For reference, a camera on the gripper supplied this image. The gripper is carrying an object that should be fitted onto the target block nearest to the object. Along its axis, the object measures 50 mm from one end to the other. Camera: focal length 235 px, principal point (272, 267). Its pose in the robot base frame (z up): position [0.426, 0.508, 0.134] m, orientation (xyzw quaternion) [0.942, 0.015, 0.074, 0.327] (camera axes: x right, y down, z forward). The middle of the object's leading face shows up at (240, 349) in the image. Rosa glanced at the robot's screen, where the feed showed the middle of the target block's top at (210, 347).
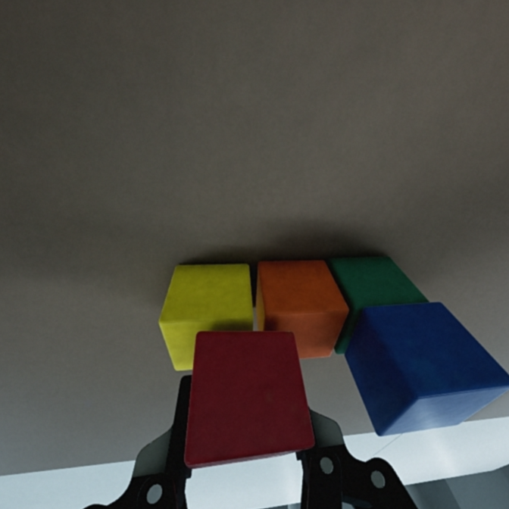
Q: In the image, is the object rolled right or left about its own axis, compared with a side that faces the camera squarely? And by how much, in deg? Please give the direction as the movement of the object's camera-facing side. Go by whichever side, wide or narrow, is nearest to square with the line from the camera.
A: 9° right
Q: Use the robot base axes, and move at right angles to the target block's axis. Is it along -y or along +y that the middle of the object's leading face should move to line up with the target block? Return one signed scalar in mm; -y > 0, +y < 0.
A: 4
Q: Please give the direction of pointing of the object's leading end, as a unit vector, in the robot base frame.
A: [-0.01, 0.19, -0.98]
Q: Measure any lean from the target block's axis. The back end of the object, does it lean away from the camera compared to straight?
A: Yes
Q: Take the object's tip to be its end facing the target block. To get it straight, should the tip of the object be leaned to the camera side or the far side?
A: Lean it 11° to the far side.
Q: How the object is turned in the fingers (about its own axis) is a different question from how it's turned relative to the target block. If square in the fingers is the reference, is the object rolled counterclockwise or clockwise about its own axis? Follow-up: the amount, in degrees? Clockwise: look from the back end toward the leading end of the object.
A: 10° clockwise
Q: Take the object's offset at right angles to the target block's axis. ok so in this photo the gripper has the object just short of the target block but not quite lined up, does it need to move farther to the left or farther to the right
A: farther to the left
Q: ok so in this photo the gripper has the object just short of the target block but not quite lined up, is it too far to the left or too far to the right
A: too far to the right
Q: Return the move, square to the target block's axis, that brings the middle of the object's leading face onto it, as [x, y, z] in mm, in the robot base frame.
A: [-17.7, -3.8, 0.0]
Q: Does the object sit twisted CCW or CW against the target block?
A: It sits twisted 9° CW.
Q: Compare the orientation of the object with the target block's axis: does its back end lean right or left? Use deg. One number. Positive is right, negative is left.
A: 1
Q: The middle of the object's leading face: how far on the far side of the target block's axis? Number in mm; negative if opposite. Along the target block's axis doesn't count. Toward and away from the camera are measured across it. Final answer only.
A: -5
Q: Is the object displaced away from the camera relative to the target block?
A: No
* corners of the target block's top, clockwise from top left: (157, 322), (253, 317), (251, 365), (174, 372)
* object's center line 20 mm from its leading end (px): (242, 386)
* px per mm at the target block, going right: 1.7
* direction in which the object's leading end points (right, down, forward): [-0.12, -0.76, 0.64]
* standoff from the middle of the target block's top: 5 mm
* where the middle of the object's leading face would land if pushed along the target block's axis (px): (240, 341)
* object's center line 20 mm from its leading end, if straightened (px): (241, 384)
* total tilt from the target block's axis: 11°
